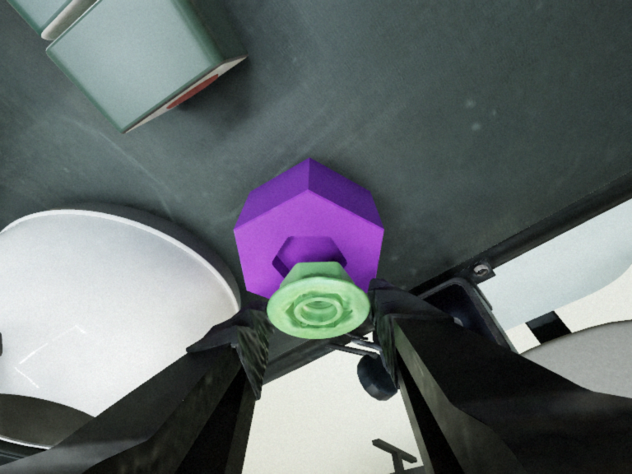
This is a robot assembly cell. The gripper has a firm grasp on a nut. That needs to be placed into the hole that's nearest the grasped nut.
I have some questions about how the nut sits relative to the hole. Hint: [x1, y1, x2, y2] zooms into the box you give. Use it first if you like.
[220, 180, 360, 320]
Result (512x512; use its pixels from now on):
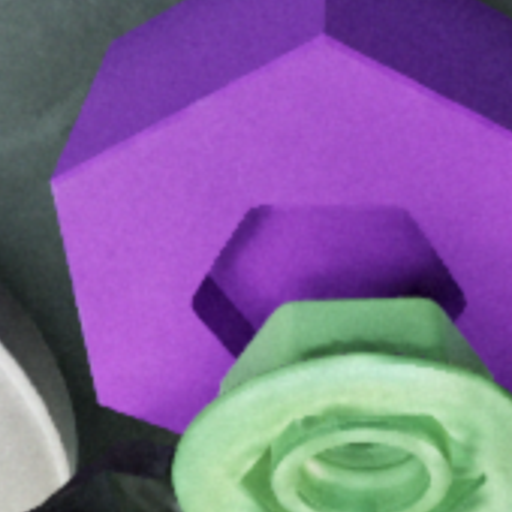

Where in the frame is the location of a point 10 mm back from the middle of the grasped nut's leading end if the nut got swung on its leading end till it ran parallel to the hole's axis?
[357, 455]

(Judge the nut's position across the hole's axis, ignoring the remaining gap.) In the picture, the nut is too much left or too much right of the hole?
Too much right

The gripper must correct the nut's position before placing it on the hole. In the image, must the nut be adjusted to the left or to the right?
To the left

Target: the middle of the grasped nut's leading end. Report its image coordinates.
[356, 377]

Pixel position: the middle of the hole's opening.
[328, 304]

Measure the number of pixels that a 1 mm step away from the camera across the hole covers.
6.9

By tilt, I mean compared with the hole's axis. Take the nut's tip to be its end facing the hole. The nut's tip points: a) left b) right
a

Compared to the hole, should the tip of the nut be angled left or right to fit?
Right.

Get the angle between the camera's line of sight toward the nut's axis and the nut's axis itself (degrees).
51°

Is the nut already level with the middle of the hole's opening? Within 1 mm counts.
no

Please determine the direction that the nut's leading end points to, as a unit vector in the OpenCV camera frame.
[-0.04, -0.66, 0.75]

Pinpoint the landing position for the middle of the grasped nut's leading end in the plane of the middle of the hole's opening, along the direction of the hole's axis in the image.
[356, 309]

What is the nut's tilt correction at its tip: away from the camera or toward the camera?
The tip needs 5° away from the camera.

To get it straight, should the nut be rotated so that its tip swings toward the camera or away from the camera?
Away from the camera

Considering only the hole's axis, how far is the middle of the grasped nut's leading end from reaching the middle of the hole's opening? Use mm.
10.3 mm
